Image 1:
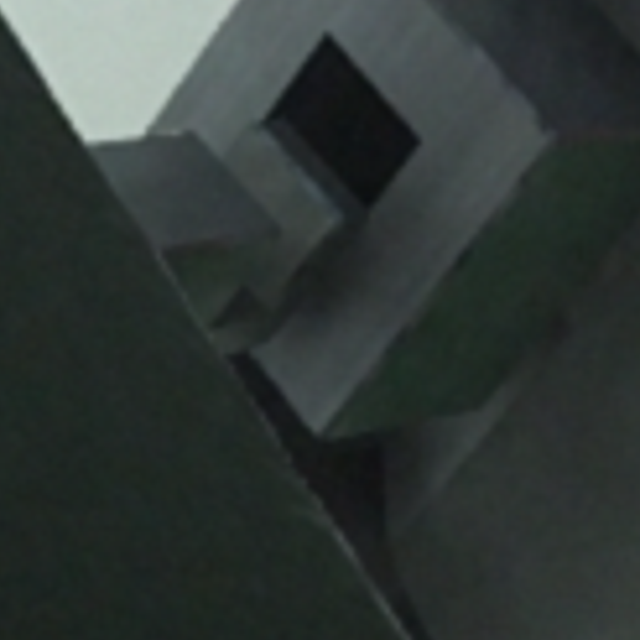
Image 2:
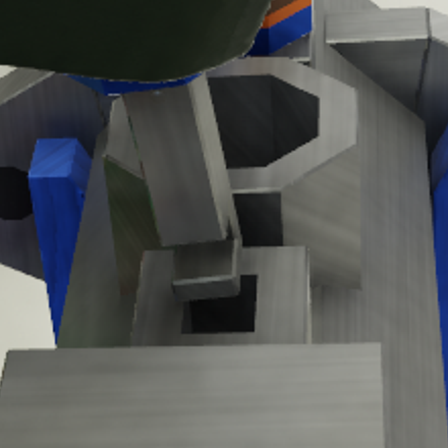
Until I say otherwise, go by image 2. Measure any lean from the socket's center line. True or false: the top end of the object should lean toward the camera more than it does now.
False
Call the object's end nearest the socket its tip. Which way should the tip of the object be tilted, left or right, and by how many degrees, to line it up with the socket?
Left, 6 degrees
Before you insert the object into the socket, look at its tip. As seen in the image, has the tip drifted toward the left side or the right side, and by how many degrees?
The right side, 6 degrees
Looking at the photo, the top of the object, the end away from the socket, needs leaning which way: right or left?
right
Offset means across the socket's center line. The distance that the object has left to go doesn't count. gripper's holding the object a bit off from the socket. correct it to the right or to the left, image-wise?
to the right
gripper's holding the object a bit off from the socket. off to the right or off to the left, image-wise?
to the left
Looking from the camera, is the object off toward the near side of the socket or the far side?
Far side
